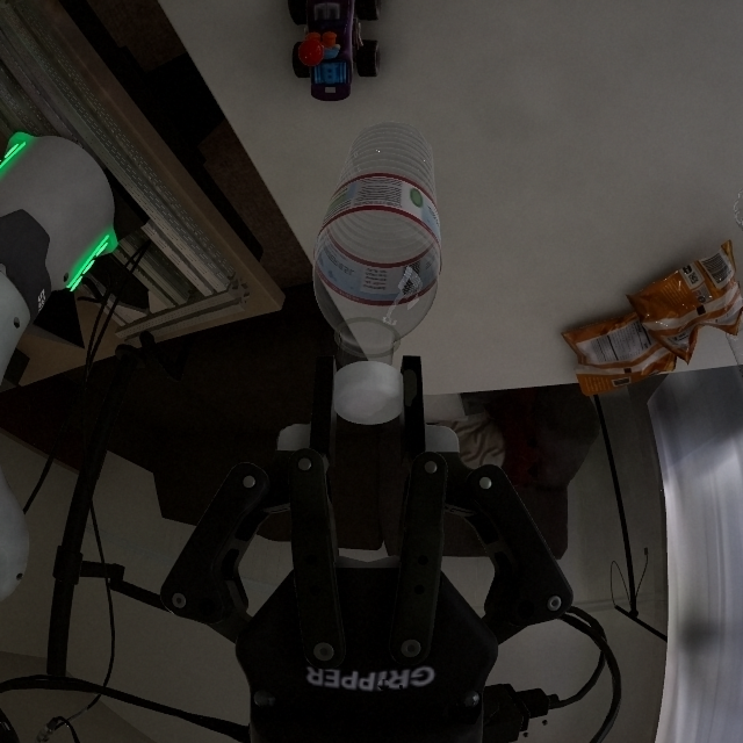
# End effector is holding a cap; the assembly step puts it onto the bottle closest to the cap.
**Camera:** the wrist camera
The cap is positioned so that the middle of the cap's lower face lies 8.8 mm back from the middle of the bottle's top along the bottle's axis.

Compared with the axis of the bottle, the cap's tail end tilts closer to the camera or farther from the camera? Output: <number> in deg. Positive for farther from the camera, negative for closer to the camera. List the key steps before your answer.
If it were straight, the cap would be seen about 60° from end-on
It's seen about 54° from end-on
Its tail end leans 60 - 54 = 6° closer to the camera, so its leading end points farther from the camera
=> -6
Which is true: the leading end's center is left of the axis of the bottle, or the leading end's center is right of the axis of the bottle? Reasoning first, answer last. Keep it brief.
Leading end at (368, 383), bottle at (364, 359)
Gap along the axis ≈ 8.8 mm
Pushed straight on, it lands at (371, 364)
Its miss has a component of 7.0 px right
Scale that way ≈ 2.48 px/mm
Offset = 7.0 / 2.48 = 2.8 mm
=> right
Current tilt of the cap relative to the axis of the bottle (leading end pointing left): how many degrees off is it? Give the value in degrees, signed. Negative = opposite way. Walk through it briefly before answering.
Leading end at (368, 383)
10 mm back along its center line: (368, 404)
If it were straight, that would be at (366, 405)
The difference has a component of 2.1 px right
At about 2.63 px/mm, that's 2.1 / 2.63 = 0.8 mm
Its tail end leans asin(0.8 / 10) = 5° that way, so its leading end points left
=> 5
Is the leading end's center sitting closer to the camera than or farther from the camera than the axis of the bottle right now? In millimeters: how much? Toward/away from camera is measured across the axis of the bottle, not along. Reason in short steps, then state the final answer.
Leading end at (368, 383), bottle at (364, 359)
Gap along the axis ≈ 8.8 mm
Pushed straight on, it lands at (371, 364)
Its miss has a component of 3.7 px farther from the camera
Scale that way ≈ 1.34 px/mm
Offset = 3.7 / 1.34 = 2.8 mm
=> farther, 2.8 mm
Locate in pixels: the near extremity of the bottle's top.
(366, 343)
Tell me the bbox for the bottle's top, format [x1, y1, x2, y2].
[336, 343, 392, 374]
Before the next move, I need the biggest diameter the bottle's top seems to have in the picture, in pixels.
56 px
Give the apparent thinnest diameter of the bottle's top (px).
31 px
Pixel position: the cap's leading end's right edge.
(404, 385)
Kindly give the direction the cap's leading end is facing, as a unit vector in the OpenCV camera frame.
[0.01, -0.79, 0.61]
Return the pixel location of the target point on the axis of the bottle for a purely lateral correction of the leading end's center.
(362, 378)
